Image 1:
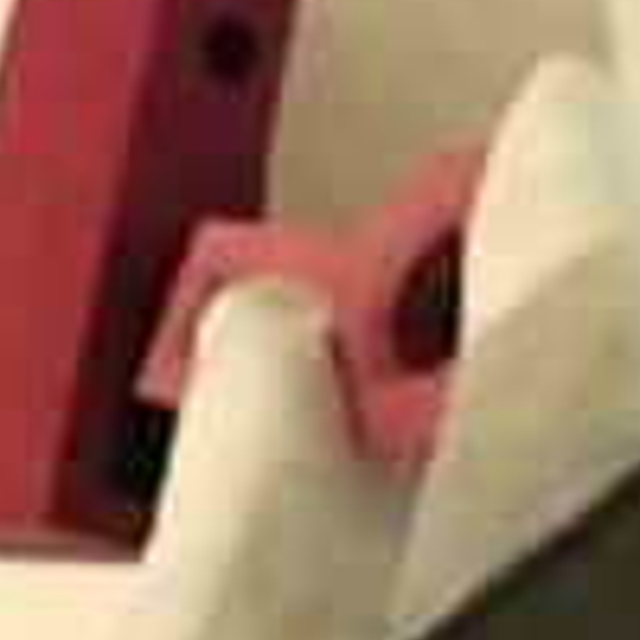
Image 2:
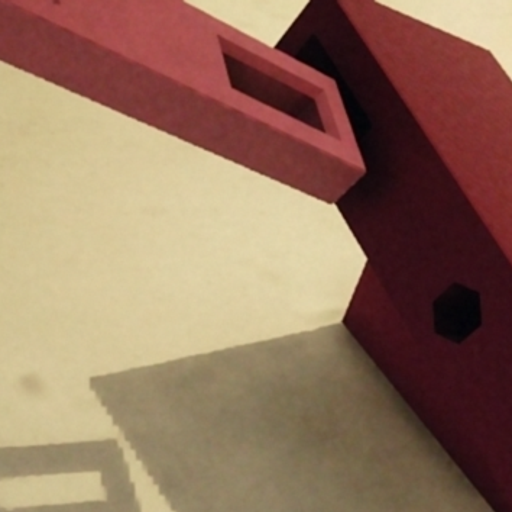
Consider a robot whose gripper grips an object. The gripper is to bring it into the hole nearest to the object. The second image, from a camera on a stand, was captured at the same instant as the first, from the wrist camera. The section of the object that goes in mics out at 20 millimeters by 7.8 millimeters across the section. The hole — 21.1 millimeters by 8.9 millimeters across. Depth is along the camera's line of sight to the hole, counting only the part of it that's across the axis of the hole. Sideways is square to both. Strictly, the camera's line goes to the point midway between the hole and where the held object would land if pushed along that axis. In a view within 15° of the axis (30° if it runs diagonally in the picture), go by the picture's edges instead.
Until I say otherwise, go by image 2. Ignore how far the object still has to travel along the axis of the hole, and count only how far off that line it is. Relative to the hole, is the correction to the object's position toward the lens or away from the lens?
Away from the lens
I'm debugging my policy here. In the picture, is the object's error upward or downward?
Downward
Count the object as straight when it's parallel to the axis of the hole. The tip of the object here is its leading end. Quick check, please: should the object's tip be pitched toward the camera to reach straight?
No
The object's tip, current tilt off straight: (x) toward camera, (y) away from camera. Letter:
x
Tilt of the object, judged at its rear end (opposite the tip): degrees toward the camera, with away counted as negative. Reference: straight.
-11°
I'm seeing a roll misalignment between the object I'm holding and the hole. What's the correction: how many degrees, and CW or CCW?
4° CCW
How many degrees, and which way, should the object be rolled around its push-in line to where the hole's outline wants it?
4° counterclockwise.
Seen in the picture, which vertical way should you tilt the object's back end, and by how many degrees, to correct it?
Down, 8°
